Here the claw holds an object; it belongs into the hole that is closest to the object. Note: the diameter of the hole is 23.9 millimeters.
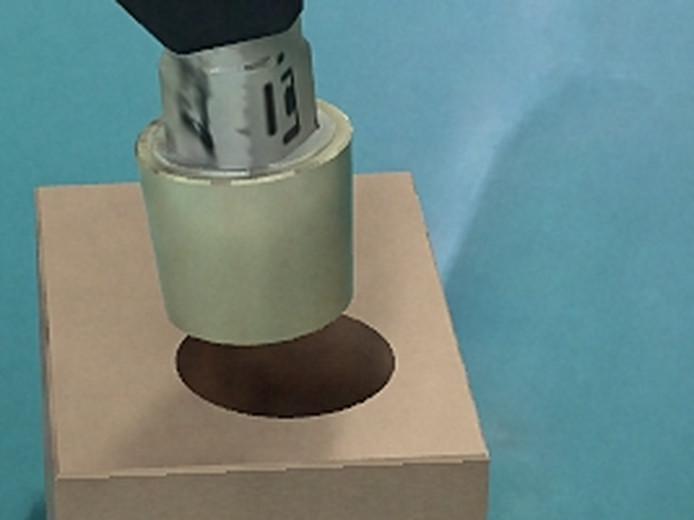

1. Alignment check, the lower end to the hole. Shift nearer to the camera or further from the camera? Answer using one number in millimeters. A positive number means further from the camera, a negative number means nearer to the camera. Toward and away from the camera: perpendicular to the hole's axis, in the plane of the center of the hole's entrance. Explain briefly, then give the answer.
Lower end at (259, 302), hole at (285, 360)
Gap along the axis ≈ 10.5 mm
Pushed straight in, it lands at (258, 385)
Its miss has a component of 25.8 px nearer to the camera
Scale that way ≈ 4.86 px/mm
Offset = 25.8 / 4.86 = 5.3 mm
Answer: 5.3

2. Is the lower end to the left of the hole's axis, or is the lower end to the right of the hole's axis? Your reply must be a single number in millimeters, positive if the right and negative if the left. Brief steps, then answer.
Lower end at (259, 302), hole at (285, 360)
Gap along the axis ≈ 10.5 mm
Pushed straight in, it lands at (258, 385)
Its miss has a component of 26.0 px to the left
Scale that way ≈ 9.25 px/mm
Offset = 26.0 / 9.25 = 2.8 mm
Answer: -2.8

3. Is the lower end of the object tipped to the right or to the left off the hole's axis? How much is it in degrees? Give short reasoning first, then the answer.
Lower end at (259, 302)
20 mm back along its center line: (242, 131)
If it were straight, that would be at (260, 134)
The difference has a component of 18.2 px to the left
At about 9.71 px/mm, that's 18.2 / 9.71 = 1.9 mm
Its tail end leans asin(1.9 / 20) = 5° that way, so its lower end points to the right
Answer: 5° right

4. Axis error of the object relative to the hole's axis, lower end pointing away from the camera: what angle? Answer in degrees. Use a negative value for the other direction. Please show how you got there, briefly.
Lower end at (259, 302)
20 mm back along its center line: (242, 131)
If it were straight, that would be at (260, 134)
The difference has a component of 4.3 px further from the camera
At about 4.51 px/mm, that's 4.3 / 4.51 = 1.0 mm
Its tail end leans asin(1.0 / 20) = 3° that way, so its lower end points nearer to the camera
Answer: -3

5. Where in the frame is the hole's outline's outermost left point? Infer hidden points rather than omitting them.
(175, 359)

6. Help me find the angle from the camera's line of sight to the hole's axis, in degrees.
59

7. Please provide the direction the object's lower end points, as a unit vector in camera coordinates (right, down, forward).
[0.10, 0.88, 0.47]
